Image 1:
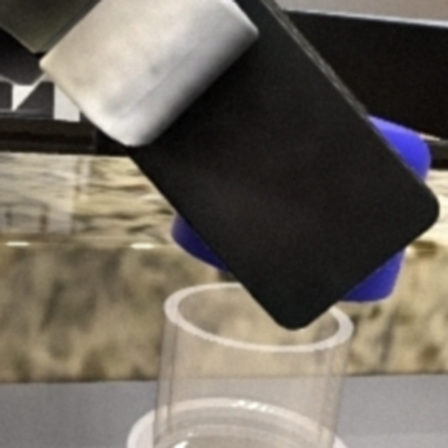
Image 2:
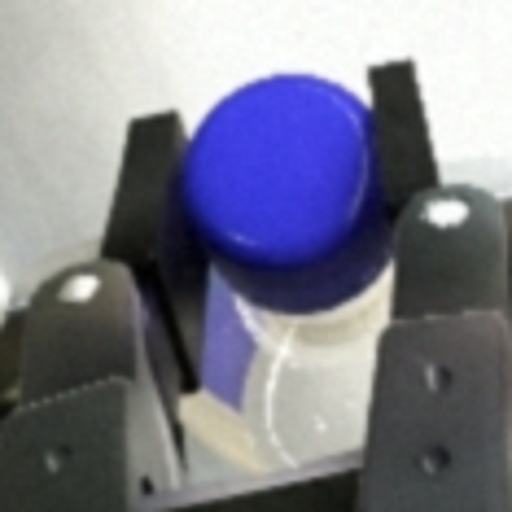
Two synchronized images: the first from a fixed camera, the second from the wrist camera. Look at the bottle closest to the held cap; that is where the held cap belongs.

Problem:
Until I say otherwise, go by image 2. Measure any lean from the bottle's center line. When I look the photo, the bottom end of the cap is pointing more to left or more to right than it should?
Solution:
right
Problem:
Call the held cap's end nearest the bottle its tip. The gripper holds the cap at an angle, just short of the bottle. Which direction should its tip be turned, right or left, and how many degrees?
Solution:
Left, 4 degrees
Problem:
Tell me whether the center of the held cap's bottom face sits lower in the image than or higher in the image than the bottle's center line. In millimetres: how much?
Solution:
higher, 1.7 mm
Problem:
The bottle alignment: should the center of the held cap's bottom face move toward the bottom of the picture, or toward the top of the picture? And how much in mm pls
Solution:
down, 1.7 mm
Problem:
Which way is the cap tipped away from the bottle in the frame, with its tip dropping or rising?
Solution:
dropping
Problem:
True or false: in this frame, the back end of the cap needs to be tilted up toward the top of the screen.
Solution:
False
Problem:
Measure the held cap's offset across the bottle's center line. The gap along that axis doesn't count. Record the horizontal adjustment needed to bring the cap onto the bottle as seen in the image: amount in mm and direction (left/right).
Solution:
1.2 mm right
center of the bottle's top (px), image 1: [258, 314]
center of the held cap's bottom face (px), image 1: [280, 259]
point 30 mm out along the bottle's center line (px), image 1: [287, 84]
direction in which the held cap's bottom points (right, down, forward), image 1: [-0.23, 0.92, 0.31]
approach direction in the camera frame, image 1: [-0.09, 0.94, 0.34]
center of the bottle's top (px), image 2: [317, 239]
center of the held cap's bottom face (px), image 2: [305, 214]
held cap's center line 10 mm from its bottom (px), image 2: [293, 187]
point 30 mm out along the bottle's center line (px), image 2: [296, 184]
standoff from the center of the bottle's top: 7.7 mm
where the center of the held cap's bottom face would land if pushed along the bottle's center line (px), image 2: [310, 227]
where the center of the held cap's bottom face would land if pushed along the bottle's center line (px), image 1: [273, 314]
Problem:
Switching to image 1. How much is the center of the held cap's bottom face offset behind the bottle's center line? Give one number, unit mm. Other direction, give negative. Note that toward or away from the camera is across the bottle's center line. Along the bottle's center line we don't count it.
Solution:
0.7
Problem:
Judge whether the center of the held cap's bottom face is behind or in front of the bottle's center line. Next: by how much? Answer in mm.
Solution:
behind, 0.7 mm
